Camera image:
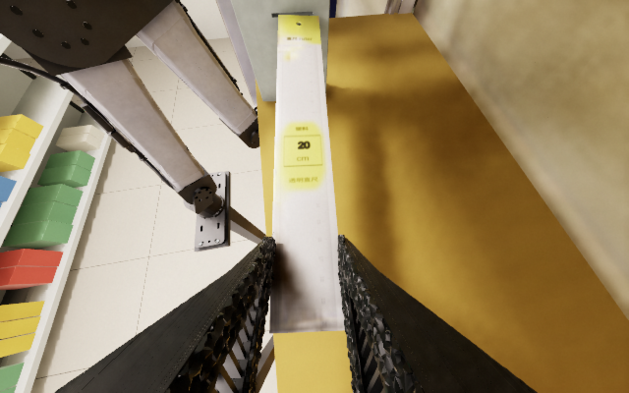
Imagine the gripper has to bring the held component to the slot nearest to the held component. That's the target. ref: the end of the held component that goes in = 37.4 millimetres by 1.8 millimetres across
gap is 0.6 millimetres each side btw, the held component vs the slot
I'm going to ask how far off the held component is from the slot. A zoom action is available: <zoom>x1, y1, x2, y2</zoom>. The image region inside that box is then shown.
<zoom>200, 0, 350, 150</zoom>
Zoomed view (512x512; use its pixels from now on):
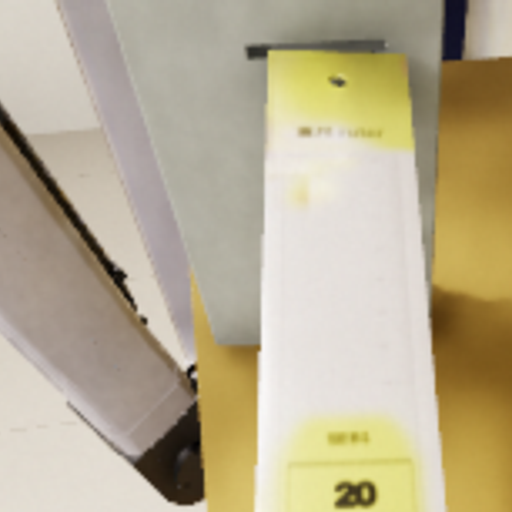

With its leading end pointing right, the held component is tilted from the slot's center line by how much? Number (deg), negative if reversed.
0

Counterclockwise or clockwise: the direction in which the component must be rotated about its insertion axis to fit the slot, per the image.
counterclockwise

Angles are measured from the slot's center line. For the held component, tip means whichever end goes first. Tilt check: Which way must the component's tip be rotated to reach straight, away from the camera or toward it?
The tip must be rotated 4° away from the camera.

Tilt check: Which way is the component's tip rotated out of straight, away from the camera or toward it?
The tip is rotated 4° toward the camera.

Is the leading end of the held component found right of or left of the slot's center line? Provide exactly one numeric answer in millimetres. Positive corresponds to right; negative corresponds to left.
5.9

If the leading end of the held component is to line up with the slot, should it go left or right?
left
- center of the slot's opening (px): (315, 48)
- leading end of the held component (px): (337, 54)
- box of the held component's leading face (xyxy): [268, 50, 406, 58]
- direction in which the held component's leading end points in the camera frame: [-0.05, -0.94, 0.33]
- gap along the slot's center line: 2.7 mm
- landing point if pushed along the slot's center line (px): (337, 49)
